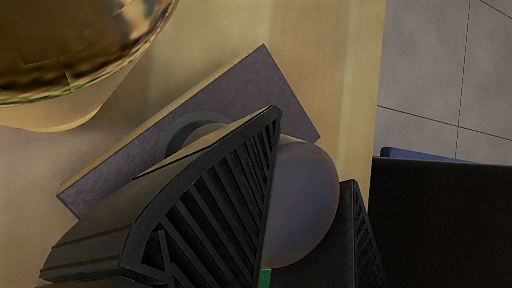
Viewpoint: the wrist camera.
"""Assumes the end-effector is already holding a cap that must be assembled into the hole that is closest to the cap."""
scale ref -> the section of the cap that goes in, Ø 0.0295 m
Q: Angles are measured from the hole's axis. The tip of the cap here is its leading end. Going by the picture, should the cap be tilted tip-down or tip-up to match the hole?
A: tip-down
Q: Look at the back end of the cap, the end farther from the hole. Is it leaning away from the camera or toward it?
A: Away
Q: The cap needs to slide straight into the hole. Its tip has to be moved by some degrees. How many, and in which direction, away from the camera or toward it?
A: 6.8 degrees, away from the camera.
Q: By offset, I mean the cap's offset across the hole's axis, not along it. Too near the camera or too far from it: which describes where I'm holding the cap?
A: Too near the camera.
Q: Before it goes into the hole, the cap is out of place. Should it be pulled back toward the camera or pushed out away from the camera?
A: Pushed out
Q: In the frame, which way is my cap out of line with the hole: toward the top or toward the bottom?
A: top
